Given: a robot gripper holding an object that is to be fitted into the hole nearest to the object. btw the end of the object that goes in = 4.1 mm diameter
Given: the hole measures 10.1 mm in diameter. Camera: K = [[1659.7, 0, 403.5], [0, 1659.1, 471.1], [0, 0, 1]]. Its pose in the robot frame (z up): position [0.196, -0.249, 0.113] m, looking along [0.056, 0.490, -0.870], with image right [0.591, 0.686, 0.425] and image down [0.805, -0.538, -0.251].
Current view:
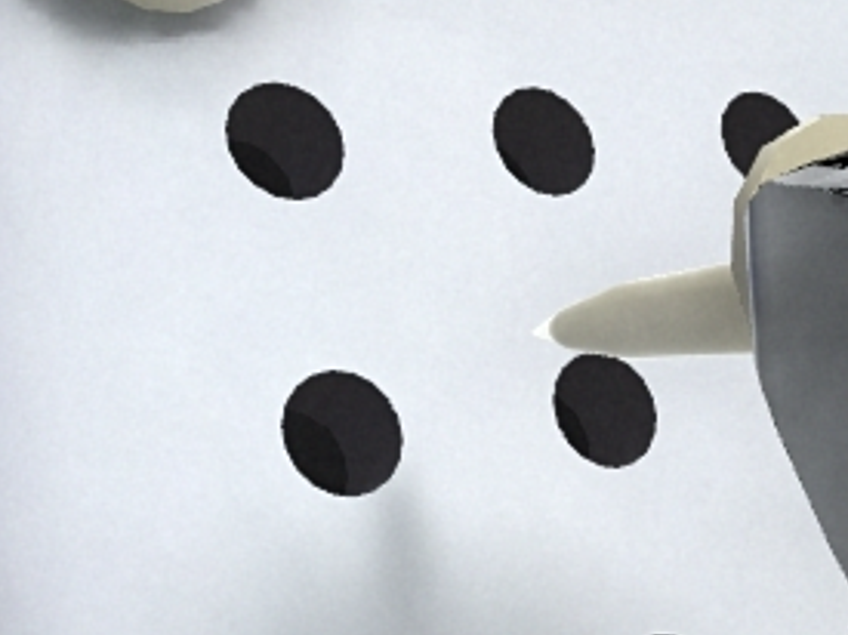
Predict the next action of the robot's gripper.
Swing the object's rear end 8° left and 14° up in the image, pivoting on its leading end. Move the object 7 mm left and 3 mm down in the image. Then guide it straight in.
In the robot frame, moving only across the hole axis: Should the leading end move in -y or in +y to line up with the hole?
-y
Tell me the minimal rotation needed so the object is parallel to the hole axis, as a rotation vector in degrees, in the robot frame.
[-3, -15, 0]
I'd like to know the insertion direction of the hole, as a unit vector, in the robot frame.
[0.00, 0.00, -1.00]
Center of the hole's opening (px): (343, 432)
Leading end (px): (530, 332)
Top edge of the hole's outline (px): (343, 370)
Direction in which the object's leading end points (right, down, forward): [-0.53, 0.00, 0.85]
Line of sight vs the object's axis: 37°
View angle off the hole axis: 29°
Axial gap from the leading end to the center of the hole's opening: 17 mm
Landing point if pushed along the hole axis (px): (423, 403)
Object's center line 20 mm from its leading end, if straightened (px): (693, 225)
